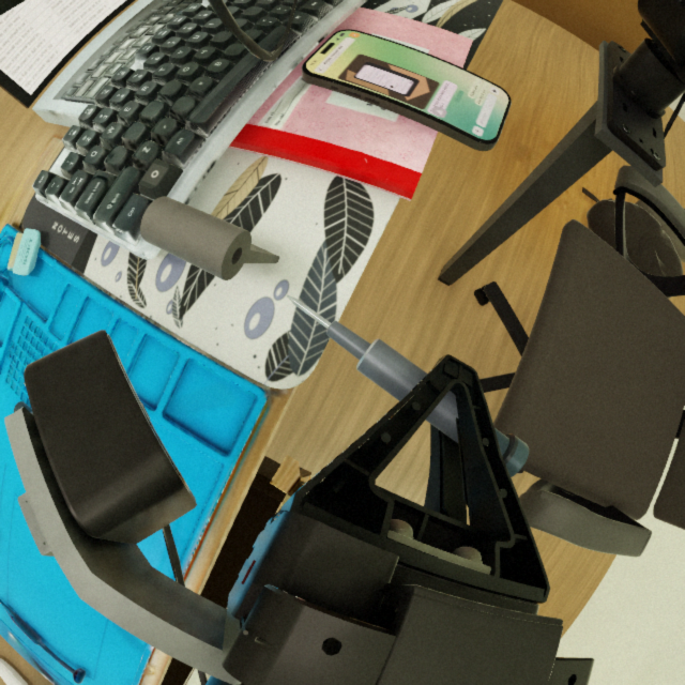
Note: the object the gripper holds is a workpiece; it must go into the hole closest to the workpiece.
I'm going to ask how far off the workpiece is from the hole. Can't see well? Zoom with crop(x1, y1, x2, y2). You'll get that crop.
crop(160, 160, 400, 400)
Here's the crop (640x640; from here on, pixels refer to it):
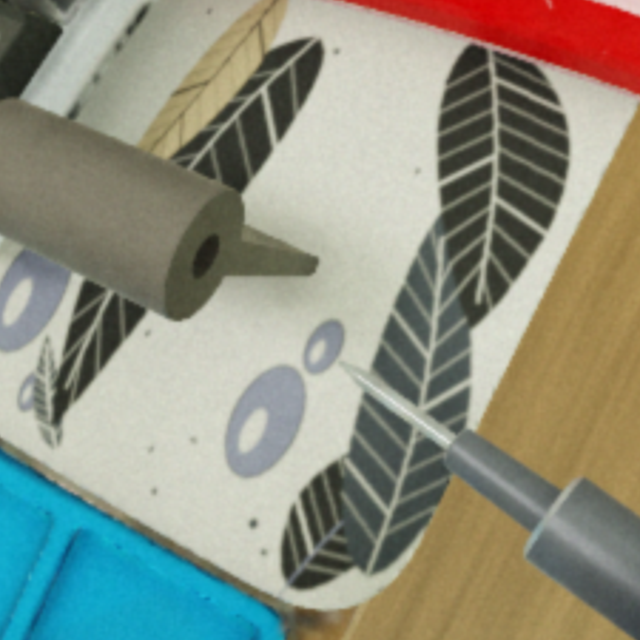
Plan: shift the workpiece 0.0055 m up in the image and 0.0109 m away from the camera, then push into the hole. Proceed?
Not yet. Swing the workpiece's tail end 9 degrees up in the image and 7 degrees away from the camera, pivoting on its leading end. Then make that move, and push it straight in.
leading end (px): [339, 361]
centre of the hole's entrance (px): [205, 256]
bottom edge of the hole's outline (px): [195, 278]
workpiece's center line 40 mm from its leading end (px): [573, 531]
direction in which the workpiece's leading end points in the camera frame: [-0.80, -0.58, 0.13]
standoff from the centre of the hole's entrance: 0.0302 m
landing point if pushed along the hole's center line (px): [164, 276]
